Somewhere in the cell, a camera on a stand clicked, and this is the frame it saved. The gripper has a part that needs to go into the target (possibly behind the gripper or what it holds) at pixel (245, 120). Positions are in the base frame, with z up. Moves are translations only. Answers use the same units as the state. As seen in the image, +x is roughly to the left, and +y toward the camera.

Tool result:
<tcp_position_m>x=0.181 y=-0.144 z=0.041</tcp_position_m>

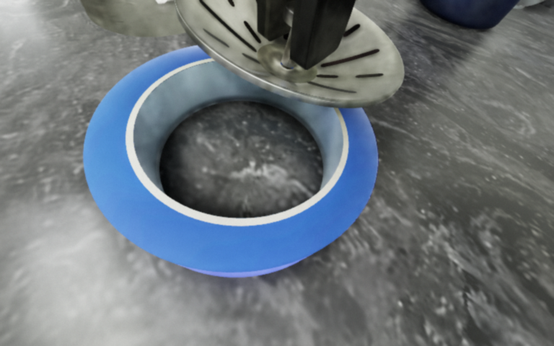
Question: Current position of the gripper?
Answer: x=0.181 y=-0.144 z=0.041
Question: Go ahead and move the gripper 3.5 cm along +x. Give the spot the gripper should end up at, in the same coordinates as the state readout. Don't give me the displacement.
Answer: x=0.216 y=-0.144 z=0.041
